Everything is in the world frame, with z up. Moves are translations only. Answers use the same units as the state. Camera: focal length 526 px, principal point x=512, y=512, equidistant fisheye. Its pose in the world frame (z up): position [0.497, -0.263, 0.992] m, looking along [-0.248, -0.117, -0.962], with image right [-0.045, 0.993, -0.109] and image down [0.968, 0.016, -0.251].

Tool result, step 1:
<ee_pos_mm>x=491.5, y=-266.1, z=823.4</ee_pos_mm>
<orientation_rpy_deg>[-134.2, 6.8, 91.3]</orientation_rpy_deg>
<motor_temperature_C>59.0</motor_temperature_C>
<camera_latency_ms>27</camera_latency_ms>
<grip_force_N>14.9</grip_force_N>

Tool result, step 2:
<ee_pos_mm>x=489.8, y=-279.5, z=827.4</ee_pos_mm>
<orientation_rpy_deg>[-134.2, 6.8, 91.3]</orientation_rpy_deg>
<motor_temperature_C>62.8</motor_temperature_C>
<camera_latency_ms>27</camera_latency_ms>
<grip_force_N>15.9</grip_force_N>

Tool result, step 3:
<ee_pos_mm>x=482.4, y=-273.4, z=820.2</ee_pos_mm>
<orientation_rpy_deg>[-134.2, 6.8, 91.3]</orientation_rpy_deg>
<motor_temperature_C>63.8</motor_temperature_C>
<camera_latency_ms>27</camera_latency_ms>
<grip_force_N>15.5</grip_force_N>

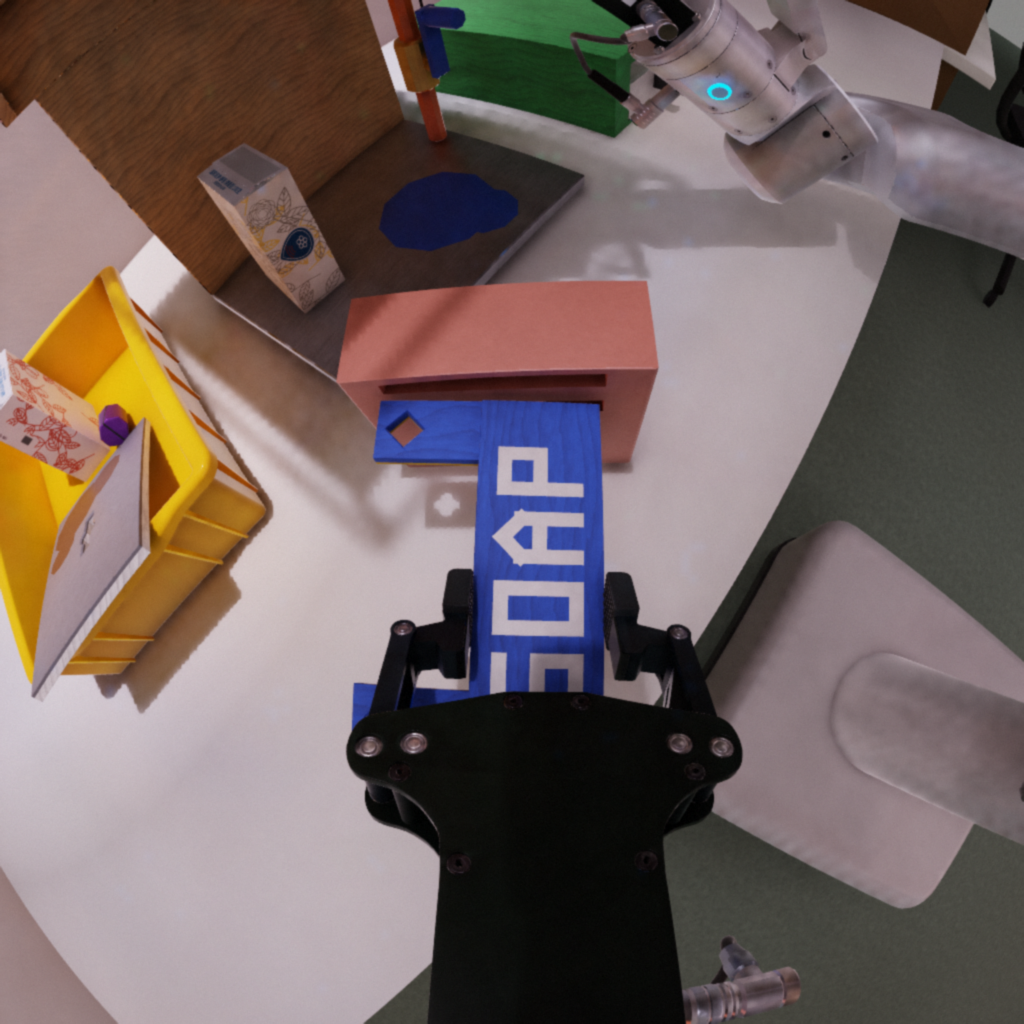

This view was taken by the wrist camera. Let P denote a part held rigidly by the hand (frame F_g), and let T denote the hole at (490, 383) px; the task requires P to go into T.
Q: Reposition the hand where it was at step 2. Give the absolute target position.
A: x=489.8, y=-279.5, z=827.4

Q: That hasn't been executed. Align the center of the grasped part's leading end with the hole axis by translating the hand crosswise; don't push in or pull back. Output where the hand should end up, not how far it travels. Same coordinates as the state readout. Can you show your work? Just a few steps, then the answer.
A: Now at x=482.4, y=-273.4, z=820.2
Move by x=-0.1, y=1.9, z=9.8
x: 482.4 - 0.1 = 482.3
y: -273.4 + 1.9 = -271.5
z: 820.2 + 9.8 = 830.0
Answer: x=482.3, y=-271.5, z=830.0
